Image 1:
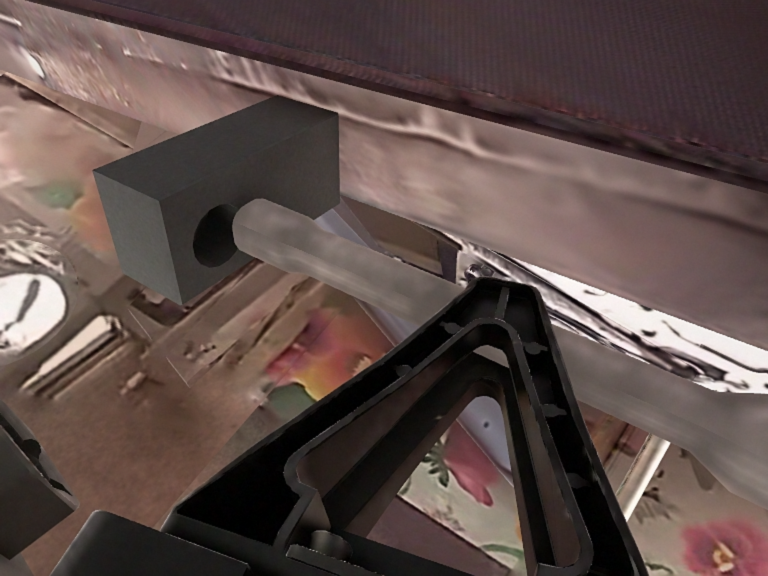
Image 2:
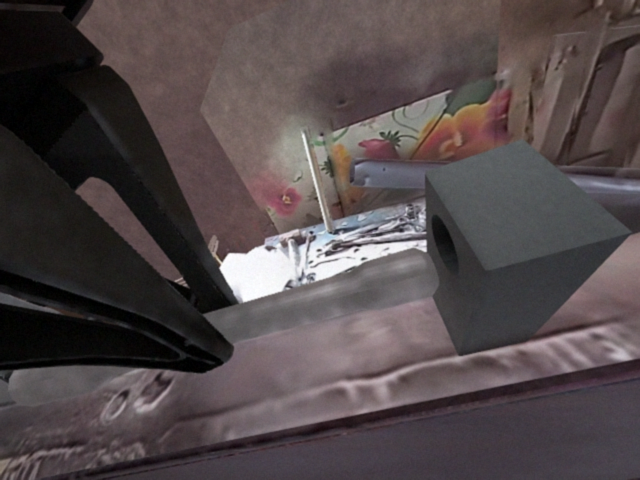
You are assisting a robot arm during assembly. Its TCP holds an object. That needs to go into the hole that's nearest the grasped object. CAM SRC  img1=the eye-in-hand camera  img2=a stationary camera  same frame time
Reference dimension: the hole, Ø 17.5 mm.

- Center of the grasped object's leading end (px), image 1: (246, 222)
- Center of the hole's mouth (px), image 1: (219, 236)
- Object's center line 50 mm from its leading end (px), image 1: (405, 292)
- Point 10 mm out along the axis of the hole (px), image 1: (247, 249)
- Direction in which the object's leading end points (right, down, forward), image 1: [-0.82, -0.36, 0.43]
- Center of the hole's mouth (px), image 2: (443, 244)
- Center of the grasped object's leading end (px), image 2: (432, 269)
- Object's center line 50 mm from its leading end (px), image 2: (274, 312)
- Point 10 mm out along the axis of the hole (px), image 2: (408, 255)
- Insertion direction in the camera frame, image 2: [0.94, -0.30, -0.17]
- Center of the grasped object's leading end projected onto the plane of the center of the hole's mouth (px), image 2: (447, 264)
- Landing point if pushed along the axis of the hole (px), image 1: (234, 216)
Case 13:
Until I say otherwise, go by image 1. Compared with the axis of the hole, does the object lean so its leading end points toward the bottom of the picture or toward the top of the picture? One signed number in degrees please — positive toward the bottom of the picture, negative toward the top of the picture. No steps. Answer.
0.3
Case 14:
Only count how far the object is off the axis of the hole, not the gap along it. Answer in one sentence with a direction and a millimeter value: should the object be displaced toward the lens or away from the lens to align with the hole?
It should be displaced 2 mm toward the lens.
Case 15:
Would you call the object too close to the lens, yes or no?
No
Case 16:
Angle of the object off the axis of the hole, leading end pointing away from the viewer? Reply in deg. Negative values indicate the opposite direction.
0.0
